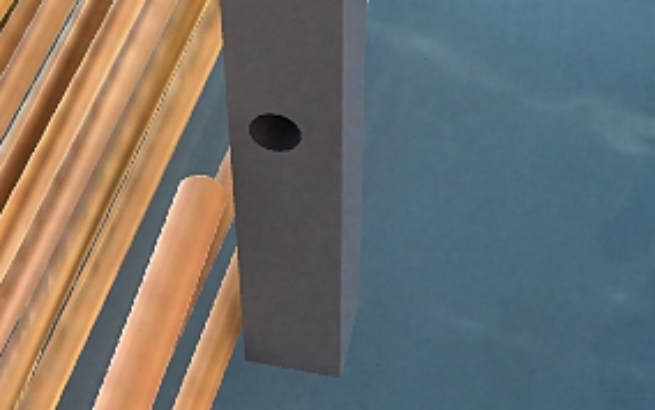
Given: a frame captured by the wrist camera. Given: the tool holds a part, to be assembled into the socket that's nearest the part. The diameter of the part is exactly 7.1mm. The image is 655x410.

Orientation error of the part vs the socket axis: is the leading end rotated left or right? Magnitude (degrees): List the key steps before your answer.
Leading end at [203, 190]
30 mm back along its center line: [144, 349]
If it were straight, that would be at [146, 351]
The difference has a component of 2.9 px left
At about 7.64 px/mm, that's 2.9 / 7.64 = 0.4 mm
Its rear end leans asin(0.4 / 30) = 1° that way, so its leading end points right
So: Right, 1 deg
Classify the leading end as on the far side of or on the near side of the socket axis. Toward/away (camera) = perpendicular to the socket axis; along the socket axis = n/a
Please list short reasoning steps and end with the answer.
Leading end at [203, 190], socket at [274, 132]
Gap along the axis ≈ 13.4 mm
Pushed straight in, it lands at [226, 127]
Its miss has a component of 9.7 px to the far side
Scale that way ≈ 4.65 px/mm
Offset = 9.7 / 4.65 = 2.1 mm
So: Far side
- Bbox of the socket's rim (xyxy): [248, 113, 301, 151]
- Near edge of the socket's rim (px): [281, 115]
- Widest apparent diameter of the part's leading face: 49 px
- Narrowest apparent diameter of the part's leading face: 32 px
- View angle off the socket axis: 46 deg
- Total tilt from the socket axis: 1 deg
